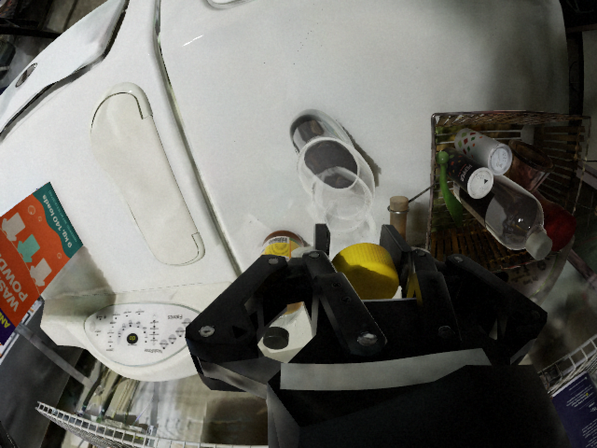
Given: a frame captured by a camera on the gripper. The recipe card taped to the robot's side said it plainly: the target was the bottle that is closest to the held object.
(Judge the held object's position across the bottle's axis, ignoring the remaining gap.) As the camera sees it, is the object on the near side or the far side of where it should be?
the far side
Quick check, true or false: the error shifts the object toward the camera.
False
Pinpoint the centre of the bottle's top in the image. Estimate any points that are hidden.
[353, 238]
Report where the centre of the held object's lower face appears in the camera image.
[360, 269]
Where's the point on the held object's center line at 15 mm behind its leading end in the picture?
[365, 288]
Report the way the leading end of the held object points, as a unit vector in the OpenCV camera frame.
[0.01, -0.51, 0.86]
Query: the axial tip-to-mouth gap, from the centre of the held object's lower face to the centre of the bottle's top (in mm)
15.8 mm
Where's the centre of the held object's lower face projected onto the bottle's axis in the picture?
[358, 255]
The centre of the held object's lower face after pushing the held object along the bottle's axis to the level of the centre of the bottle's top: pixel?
[356, 251]
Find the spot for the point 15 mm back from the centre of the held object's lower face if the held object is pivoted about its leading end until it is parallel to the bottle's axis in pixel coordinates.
[366, 288]
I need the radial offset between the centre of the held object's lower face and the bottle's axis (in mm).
9.6 mm
